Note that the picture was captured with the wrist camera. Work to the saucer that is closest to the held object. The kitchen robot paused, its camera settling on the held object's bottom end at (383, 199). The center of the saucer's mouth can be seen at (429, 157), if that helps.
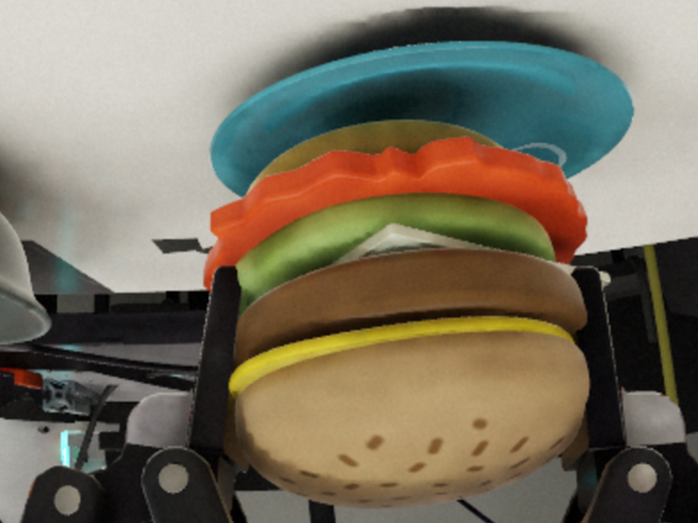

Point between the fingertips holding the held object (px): (406, 267)
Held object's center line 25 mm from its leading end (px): (397, 302)
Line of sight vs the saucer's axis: 69°
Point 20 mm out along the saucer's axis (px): (440, 240)
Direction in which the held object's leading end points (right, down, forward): [-0.11, -0.75, 0.65]
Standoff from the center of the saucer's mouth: 0.0102 m
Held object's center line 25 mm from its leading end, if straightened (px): (395, 310)
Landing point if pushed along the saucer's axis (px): (379, 157)
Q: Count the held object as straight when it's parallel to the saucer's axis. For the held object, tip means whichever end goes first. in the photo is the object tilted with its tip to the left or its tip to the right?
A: left
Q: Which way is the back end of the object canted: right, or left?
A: It's canted right.
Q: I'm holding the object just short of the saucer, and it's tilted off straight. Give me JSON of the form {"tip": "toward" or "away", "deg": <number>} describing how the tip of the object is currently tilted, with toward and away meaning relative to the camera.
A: {"tip": "away", "deg": 15}
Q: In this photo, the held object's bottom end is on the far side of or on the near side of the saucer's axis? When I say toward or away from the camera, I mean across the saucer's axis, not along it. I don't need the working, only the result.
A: Near side
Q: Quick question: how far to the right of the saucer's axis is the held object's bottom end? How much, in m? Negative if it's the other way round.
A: -0.0114
